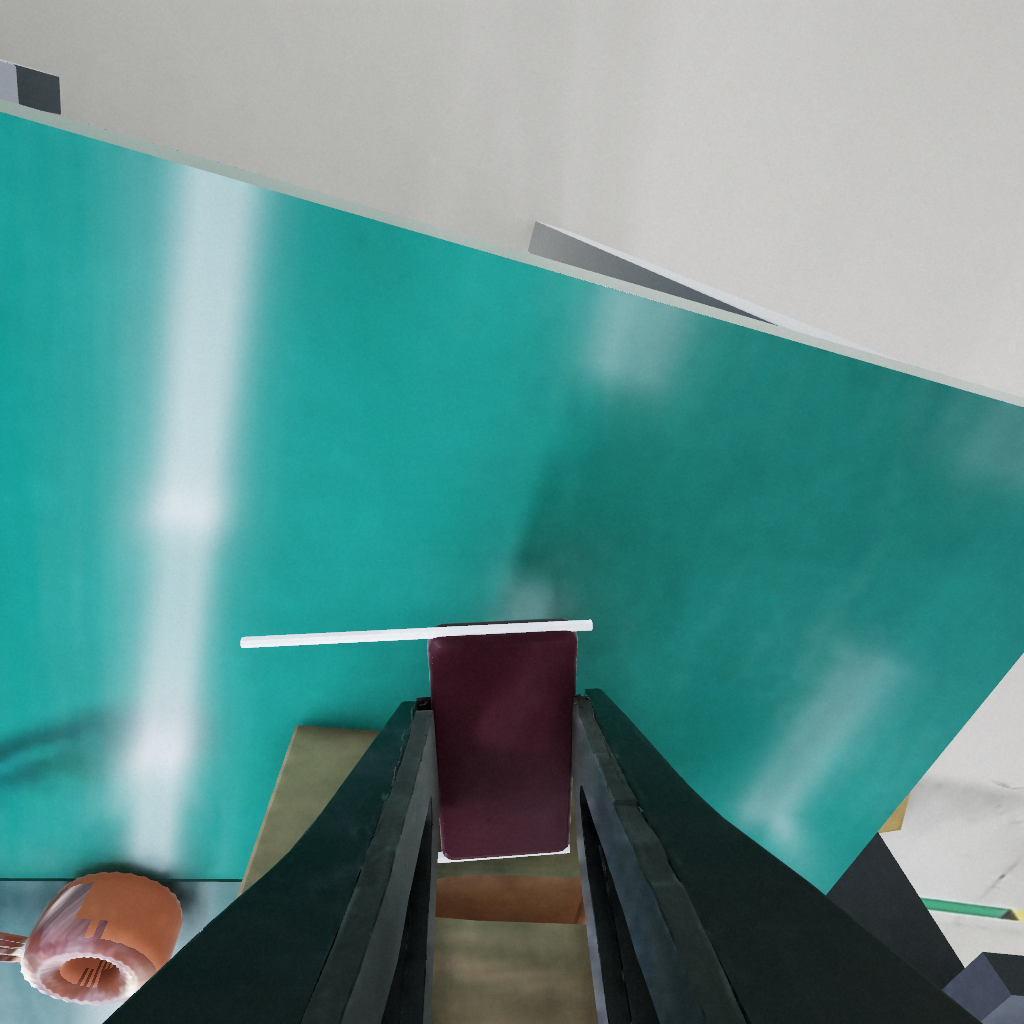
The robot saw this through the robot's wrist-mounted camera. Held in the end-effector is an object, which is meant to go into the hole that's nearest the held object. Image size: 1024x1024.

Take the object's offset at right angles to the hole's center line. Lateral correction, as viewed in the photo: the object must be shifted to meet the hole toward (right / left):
Right
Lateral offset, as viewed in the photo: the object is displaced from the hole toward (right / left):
Left
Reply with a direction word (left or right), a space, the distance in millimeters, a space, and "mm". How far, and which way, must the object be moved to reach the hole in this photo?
right 6.1 mm
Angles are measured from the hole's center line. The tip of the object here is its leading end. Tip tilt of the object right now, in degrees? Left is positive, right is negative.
-9.8°
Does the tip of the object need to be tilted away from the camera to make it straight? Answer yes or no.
yes
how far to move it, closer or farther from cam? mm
farther, 2.0 mm
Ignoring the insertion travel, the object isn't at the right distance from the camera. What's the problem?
It's too close to the camera.
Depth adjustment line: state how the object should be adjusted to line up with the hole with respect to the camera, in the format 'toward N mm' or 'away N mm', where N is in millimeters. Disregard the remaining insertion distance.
away 2.0 mm
